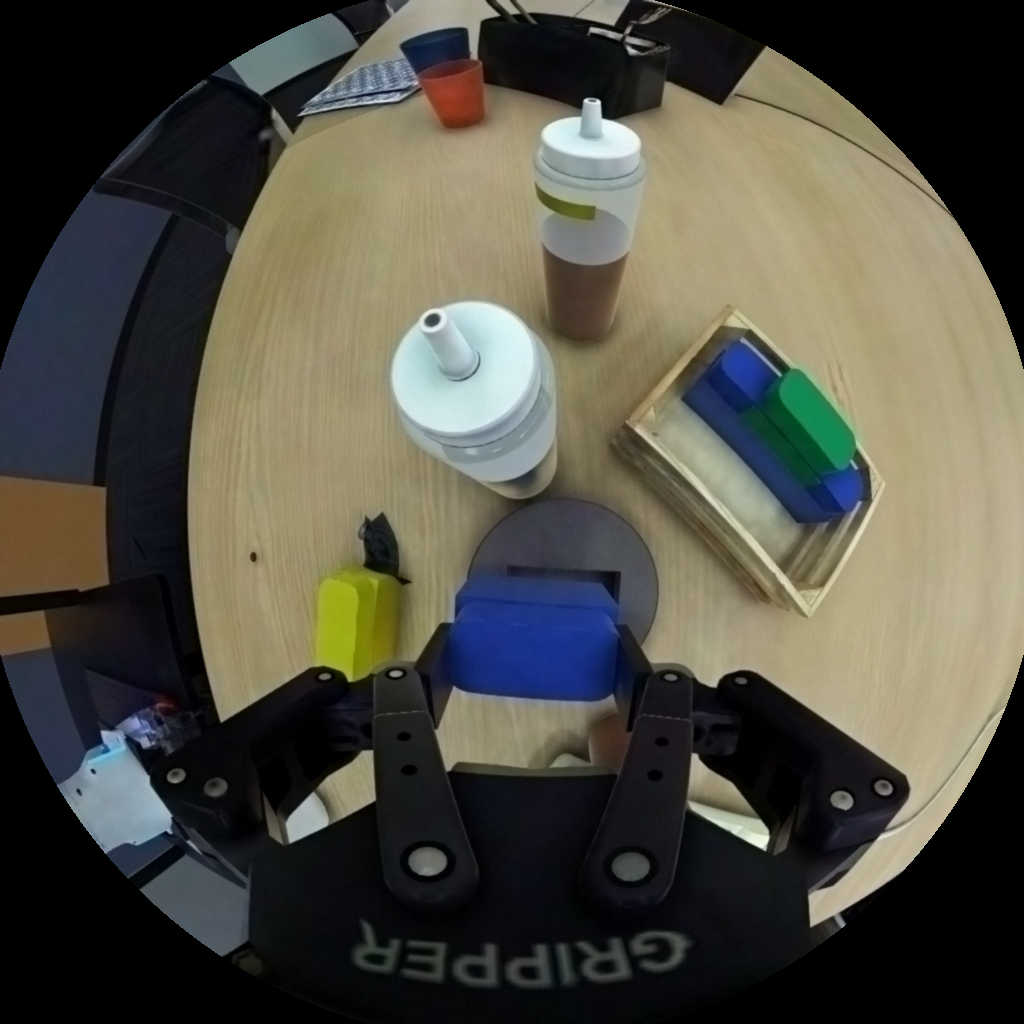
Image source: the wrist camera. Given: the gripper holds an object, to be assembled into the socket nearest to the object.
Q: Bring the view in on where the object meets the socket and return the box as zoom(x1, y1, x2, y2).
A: zoom(380, 430, 680, 730)
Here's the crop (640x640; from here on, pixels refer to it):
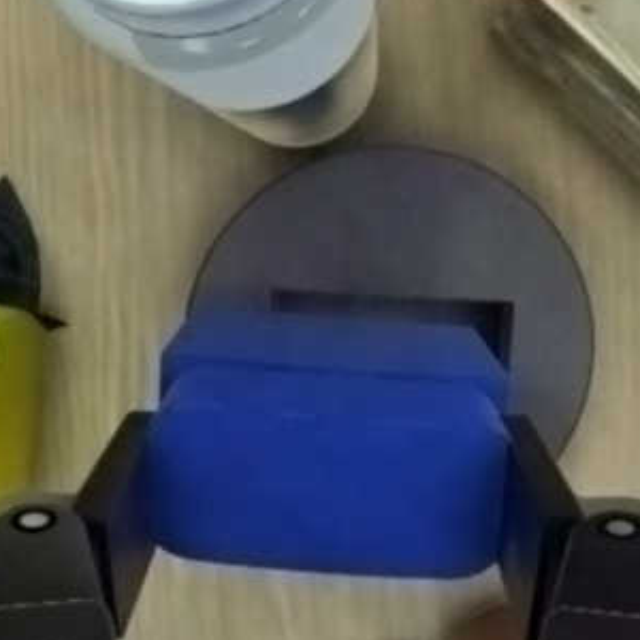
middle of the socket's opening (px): (389, 356)
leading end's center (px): (329, 383)
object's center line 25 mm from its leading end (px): (329, 423)
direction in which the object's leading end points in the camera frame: [0.06, -0.06, 1.00]
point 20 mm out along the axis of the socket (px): (391, 372)
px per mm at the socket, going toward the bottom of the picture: 3.7
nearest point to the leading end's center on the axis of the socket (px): (391, 382)
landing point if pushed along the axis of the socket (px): (336, 356)
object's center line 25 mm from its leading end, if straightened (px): (321, 411)
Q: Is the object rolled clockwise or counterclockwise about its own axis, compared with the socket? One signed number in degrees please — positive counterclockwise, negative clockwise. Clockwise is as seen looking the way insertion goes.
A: -1
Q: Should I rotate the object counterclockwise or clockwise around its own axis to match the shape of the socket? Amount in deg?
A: 1° counterclockwise
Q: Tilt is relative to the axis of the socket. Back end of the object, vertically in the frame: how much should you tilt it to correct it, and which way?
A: 5°, up
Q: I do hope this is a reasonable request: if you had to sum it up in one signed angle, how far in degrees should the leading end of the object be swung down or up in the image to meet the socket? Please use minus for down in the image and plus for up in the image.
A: -5°
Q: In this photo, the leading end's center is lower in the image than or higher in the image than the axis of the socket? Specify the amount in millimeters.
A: 0.2 mm lower
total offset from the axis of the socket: 14.0 mm
